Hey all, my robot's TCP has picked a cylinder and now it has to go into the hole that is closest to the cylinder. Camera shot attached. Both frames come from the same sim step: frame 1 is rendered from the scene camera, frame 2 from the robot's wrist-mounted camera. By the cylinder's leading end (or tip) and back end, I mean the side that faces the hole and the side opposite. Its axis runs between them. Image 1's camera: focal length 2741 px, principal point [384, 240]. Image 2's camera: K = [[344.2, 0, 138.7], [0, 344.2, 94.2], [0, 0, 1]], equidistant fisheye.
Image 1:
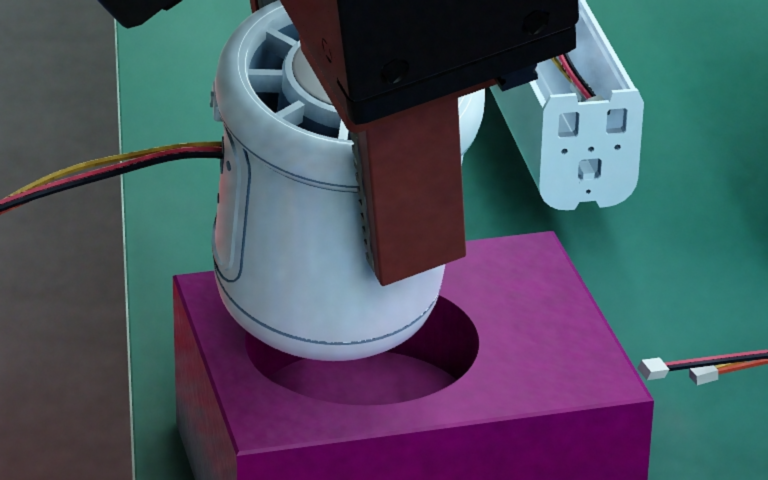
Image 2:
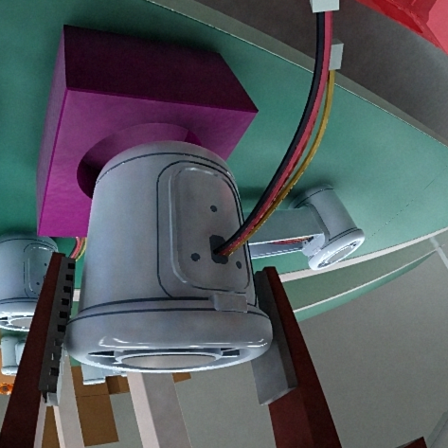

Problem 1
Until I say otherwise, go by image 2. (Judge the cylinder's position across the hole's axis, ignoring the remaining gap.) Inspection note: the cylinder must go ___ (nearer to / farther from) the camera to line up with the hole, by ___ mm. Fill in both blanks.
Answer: Farther from, 5 mm

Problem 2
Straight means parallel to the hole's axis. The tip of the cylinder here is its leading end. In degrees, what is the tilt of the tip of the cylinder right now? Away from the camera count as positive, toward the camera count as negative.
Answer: +5°

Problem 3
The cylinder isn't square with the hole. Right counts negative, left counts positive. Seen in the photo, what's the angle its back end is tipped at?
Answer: 12°

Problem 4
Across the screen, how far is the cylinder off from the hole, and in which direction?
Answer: 7 mm to the right
